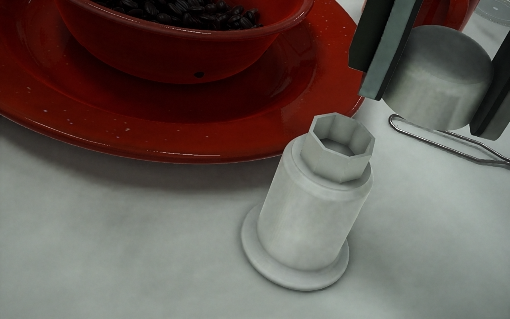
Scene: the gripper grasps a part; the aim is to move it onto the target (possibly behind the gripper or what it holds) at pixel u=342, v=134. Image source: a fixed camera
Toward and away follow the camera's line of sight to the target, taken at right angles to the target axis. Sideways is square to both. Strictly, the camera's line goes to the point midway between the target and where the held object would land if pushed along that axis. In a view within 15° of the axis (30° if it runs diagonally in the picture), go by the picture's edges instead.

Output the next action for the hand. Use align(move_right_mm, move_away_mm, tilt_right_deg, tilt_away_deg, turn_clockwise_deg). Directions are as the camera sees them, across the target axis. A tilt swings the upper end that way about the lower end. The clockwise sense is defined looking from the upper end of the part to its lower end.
align(-19.0, 7.7, 0, 7, 0)
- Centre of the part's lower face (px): (426, 93)
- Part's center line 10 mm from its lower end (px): (439, 68)
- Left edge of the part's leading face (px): (378, 72)
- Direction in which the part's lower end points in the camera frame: [-0.16, 0.64, 0.75]
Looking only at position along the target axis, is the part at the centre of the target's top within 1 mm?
No
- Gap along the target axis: 34.0 mm
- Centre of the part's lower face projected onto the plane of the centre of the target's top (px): (384, 168)
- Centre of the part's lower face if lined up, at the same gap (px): (376, 58)
